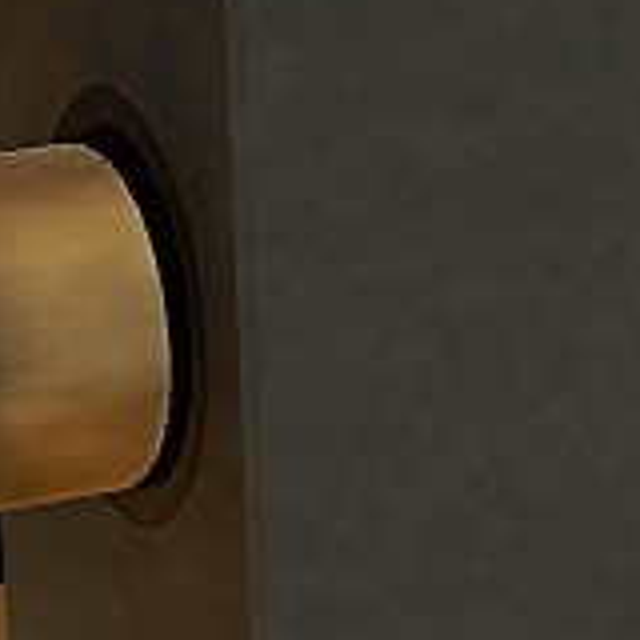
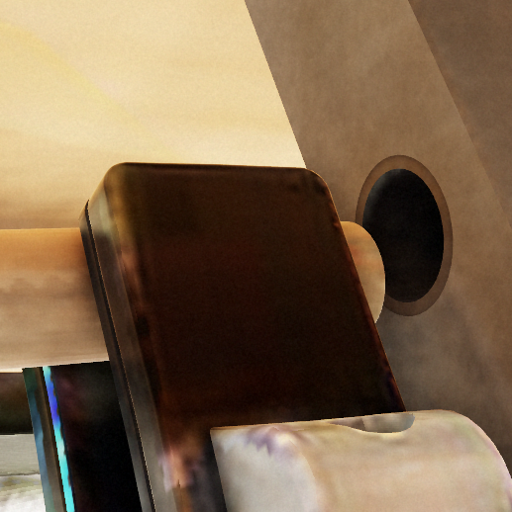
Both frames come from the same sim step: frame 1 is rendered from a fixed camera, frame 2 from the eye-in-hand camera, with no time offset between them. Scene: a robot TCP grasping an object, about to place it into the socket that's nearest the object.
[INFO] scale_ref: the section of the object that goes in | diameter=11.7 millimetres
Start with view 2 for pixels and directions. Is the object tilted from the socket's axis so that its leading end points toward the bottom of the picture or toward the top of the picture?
Down
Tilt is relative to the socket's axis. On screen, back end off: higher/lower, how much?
Higher, 1.9°
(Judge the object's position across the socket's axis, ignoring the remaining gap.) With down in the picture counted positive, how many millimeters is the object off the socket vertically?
3.9 mm
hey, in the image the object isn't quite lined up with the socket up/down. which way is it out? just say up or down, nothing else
down
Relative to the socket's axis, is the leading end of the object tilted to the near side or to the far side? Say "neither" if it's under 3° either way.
neither
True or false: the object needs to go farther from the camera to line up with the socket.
False
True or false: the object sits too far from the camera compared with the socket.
True
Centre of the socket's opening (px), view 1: (120, 307)
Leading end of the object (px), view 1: (114, 313)
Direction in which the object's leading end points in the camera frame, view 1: [0.92, -0.14, 0.36]
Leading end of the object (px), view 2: (353, 279)
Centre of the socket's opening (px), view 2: (401, 235)
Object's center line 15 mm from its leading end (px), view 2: (221, 286)
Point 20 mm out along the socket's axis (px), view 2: (220, 248)
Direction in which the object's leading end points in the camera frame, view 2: [0.85, 0.02, 0.53]
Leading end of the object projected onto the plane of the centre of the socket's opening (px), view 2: (375, 277)
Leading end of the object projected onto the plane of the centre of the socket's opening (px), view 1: (186, 303)
